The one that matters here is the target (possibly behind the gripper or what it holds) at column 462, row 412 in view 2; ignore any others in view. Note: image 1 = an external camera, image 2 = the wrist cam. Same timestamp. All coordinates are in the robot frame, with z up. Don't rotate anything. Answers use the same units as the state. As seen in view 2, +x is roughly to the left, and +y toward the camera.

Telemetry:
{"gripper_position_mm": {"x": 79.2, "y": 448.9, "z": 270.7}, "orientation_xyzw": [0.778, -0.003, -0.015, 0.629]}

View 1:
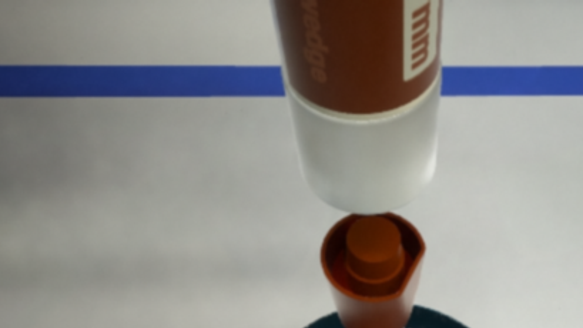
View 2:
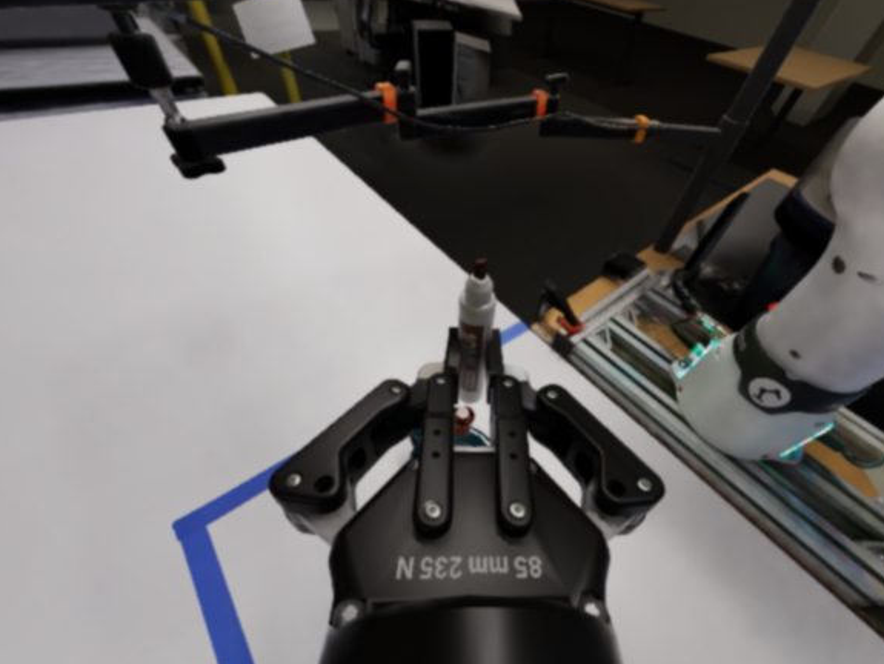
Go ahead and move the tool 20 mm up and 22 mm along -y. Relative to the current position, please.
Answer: {"x": 0.0, "y": -22.0, "z": 20.0}

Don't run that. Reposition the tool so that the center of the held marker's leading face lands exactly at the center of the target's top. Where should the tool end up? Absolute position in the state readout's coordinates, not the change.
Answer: {"x": 82.8, "y": 450.8, "z": 244.6}
